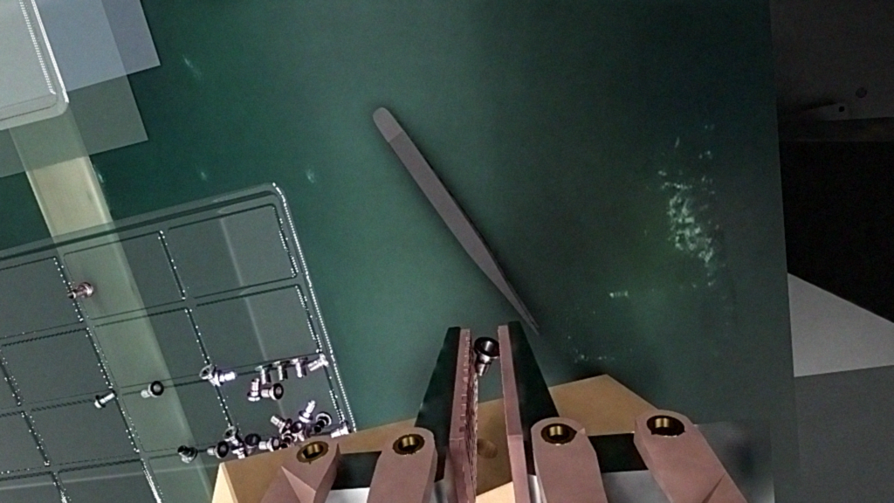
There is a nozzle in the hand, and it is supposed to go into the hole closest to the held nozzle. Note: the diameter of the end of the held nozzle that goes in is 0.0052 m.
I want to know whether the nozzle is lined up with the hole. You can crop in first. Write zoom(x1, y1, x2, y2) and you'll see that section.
zoom(370, 310, 550, 490)
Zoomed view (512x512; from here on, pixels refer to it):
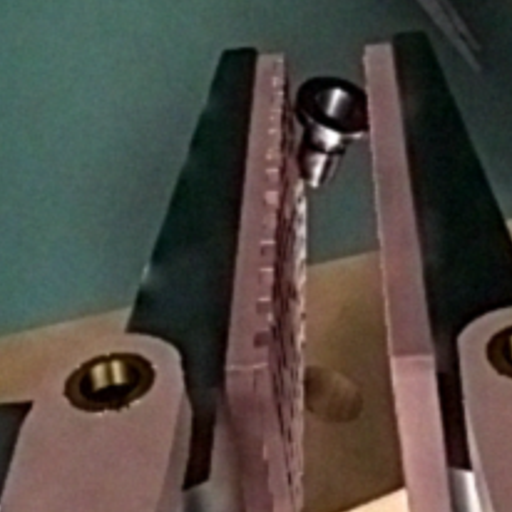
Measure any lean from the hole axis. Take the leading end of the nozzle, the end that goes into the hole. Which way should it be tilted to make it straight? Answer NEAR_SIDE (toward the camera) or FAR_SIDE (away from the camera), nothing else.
NEAR_SIDE
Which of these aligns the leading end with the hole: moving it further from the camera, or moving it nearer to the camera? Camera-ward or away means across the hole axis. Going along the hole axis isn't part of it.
further
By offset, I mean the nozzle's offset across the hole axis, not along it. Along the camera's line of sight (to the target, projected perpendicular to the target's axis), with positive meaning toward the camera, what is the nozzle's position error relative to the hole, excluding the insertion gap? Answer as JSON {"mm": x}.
{"mm": 4.0}
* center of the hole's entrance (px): [327, 393]
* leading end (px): [313, 170]
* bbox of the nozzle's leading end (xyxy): [291, 153, 335, 187]
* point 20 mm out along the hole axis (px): [380, 254]
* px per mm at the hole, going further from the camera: 5.1
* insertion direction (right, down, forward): [-0.29, 0.92, 0.26]
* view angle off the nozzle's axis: 48°
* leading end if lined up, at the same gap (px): [404, 190]
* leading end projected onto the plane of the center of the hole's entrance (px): [239, 376]
